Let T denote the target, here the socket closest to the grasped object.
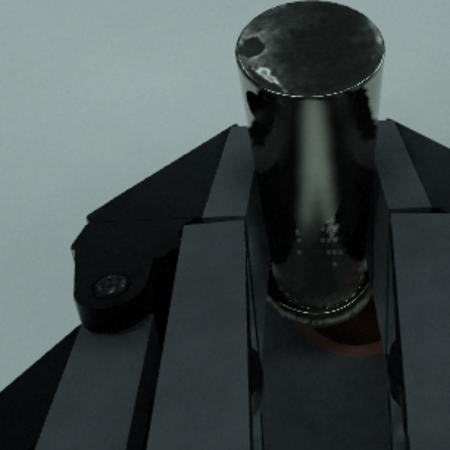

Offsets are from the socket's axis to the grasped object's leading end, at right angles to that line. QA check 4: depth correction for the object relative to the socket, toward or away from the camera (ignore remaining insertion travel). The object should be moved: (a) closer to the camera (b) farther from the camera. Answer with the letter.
b
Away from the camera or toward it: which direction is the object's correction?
Away from the camera.
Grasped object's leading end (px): [318, 274]
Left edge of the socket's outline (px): [299, 289]
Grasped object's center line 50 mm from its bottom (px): [312, 120]
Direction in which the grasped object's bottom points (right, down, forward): [0.01, 0.60, 0.80]
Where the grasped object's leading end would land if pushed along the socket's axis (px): [319, 302]
